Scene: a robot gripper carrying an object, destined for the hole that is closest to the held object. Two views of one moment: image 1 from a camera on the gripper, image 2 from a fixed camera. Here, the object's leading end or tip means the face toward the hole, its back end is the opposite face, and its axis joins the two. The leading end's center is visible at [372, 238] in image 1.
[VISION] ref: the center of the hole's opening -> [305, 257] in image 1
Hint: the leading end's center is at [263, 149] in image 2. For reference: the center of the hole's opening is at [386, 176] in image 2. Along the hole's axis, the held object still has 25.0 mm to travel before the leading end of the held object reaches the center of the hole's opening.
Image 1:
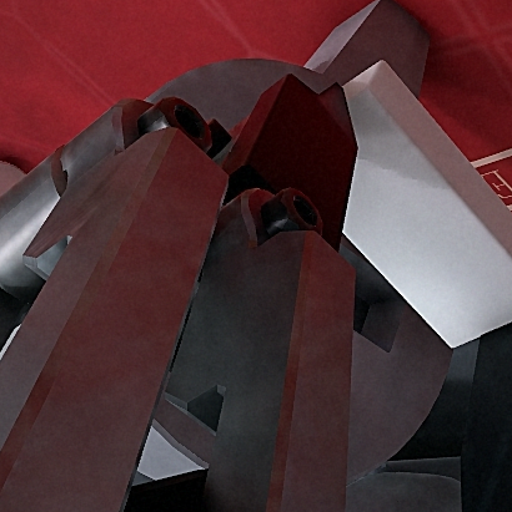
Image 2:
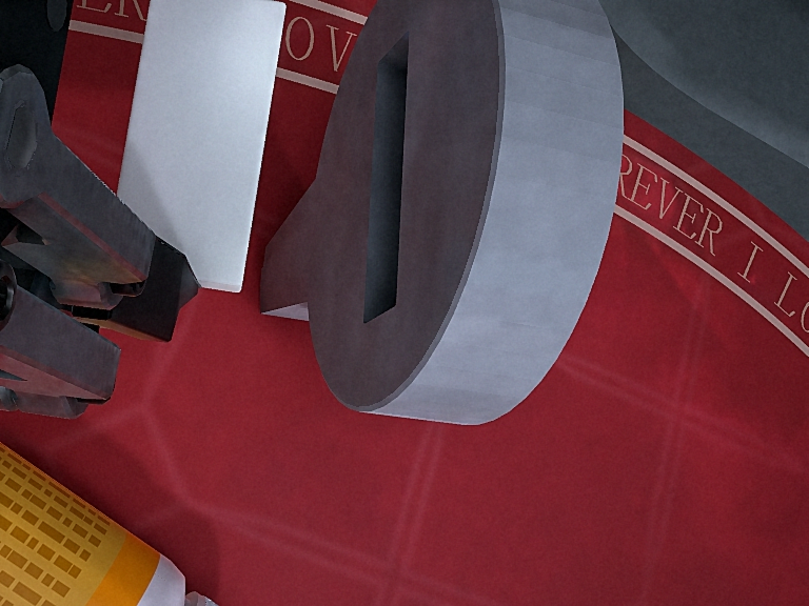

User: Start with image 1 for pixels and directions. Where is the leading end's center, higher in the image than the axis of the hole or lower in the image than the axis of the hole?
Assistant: Lower

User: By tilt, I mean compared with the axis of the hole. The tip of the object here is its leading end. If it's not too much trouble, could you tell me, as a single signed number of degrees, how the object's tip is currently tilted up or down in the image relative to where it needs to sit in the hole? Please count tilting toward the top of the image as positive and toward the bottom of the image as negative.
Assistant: -6.0°

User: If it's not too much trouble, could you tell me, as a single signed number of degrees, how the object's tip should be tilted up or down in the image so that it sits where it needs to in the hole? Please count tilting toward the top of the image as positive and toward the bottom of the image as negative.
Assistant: +6.0°

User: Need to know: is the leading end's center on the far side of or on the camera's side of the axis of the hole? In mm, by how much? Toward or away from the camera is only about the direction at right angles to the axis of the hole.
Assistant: Camera's side, 4.0 mm

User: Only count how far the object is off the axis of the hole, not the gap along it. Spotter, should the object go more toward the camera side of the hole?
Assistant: No

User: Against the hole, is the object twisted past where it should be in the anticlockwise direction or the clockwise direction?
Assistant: clockwise

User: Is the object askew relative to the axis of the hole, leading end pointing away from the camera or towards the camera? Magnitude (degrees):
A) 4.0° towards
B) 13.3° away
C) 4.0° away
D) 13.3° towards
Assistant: D

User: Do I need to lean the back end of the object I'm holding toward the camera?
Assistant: Yes.

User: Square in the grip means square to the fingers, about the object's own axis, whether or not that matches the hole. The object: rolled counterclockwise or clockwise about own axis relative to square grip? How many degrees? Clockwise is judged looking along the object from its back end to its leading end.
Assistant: Counterclockwise, 0.4°
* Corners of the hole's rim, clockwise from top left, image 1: [215, 151], [409, 293], [389, 354], [180, 212]
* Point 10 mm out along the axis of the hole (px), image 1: [335, 245]
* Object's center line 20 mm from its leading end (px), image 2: [147, 129]
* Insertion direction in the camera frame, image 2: [0.91, 0.15, 0.39]
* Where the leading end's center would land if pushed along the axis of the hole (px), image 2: [394, 177]
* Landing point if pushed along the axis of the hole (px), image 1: [292, 269]
